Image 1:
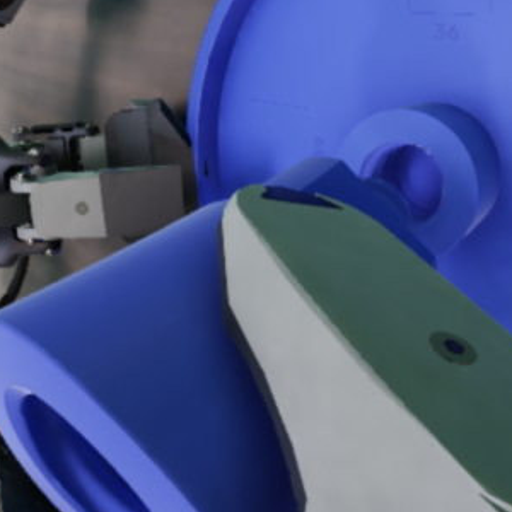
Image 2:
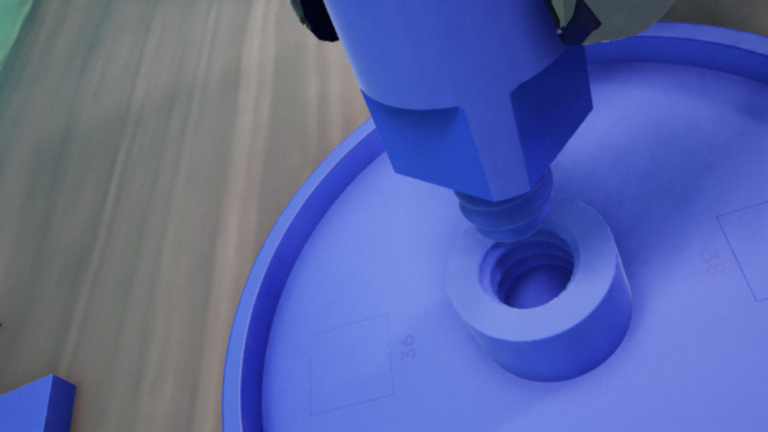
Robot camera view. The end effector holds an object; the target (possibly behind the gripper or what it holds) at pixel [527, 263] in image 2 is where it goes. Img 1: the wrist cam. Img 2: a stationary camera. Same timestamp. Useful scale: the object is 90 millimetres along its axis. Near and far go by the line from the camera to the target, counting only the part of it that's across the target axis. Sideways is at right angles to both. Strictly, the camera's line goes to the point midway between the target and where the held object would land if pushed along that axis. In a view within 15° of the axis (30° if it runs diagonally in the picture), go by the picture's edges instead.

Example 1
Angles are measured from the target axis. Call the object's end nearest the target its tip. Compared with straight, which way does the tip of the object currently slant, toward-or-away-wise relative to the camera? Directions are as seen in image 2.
Toward the camera

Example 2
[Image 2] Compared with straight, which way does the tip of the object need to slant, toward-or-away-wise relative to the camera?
Away from the camera

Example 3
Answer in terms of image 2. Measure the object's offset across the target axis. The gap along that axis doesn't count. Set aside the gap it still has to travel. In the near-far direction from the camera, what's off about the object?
It's too far from the camera.

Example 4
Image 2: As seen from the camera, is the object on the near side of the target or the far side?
far

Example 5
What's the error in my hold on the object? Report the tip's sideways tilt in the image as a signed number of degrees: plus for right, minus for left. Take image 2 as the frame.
-8°

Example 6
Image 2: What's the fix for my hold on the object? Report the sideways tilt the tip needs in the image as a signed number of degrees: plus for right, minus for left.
8°
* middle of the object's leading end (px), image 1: (374, 209)
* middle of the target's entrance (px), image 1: (399, 188)
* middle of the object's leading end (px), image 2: (511, 217)
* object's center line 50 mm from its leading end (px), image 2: (459, 35)
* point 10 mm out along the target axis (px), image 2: (516, 242)
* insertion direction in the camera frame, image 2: [0.41, 0.56, 0.72]
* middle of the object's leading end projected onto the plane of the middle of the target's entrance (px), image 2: (530, 256)
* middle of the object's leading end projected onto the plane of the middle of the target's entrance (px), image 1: (405, 193)
